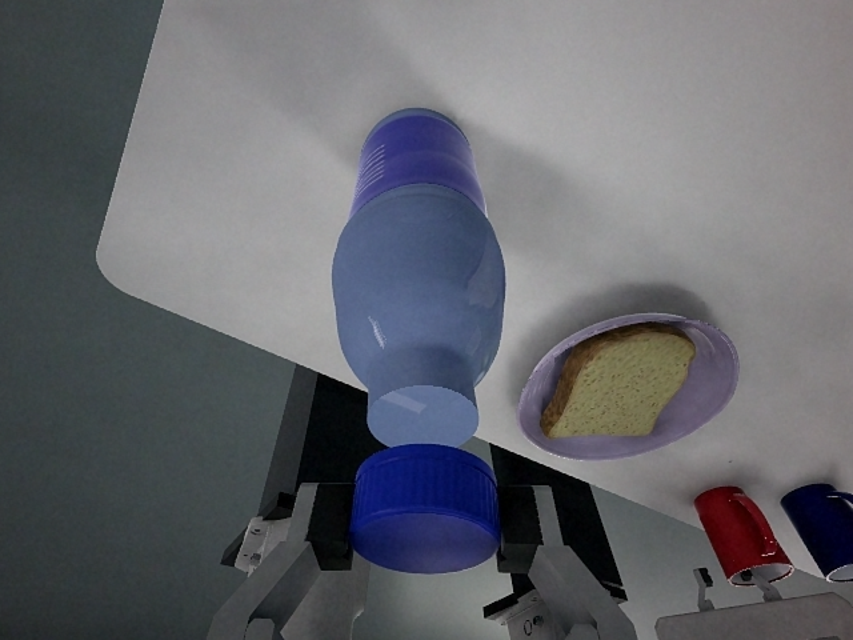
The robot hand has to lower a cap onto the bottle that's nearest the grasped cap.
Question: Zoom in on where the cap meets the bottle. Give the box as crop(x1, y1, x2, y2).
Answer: crop(350, 360, 600, 610)
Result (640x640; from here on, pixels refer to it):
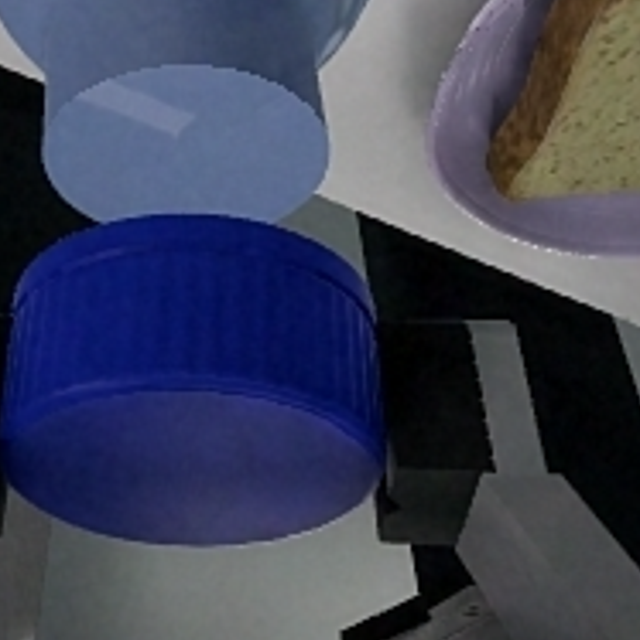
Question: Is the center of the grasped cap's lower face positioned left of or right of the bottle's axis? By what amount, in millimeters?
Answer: Right, 0.2 mm
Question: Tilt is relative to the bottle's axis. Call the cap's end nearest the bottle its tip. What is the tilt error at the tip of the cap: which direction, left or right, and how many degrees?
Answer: Right, 4°
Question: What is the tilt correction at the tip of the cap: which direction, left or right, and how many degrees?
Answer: Left, 4°
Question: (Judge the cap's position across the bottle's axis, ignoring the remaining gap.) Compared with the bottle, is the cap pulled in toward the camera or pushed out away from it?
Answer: Pushed out
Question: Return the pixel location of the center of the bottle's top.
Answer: x=186, y=160
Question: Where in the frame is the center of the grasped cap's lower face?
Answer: x=193, y=314
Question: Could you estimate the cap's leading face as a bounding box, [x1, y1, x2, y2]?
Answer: [15, 210, 374, 399]
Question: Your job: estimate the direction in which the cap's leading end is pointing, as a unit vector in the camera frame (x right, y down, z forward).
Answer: [0.03, -0.65, 0.76]
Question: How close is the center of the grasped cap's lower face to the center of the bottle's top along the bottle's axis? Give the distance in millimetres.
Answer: 16.2 mm
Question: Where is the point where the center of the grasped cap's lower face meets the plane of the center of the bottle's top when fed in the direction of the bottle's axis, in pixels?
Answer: x=189, y=193
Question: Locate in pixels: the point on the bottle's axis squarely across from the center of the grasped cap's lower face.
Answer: x=190, y=282
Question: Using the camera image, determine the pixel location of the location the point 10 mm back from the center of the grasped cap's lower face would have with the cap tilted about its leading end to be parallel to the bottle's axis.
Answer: x=196, y=400
